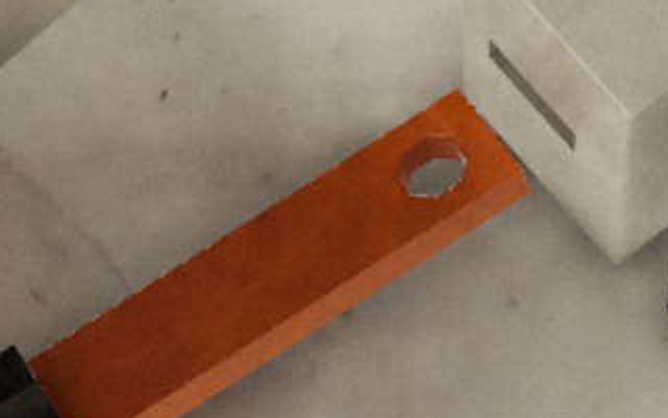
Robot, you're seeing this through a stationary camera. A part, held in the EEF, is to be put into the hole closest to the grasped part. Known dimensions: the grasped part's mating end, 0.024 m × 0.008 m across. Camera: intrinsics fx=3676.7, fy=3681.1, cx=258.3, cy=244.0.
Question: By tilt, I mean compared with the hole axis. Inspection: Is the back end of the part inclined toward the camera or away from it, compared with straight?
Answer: The back end is inclined 5° away from the camera.
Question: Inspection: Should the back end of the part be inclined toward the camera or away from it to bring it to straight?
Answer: The back end should be inclined 5° toward the camera.
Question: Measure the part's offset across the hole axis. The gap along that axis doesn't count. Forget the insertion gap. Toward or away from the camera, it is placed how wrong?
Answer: Too much toward the camera
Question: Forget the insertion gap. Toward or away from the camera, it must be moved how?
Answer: Away from the camera
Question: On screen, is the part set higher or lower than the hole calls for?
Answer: lower
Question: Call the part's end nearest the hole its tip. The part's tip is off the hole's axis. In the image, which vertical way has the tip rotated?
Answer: Down
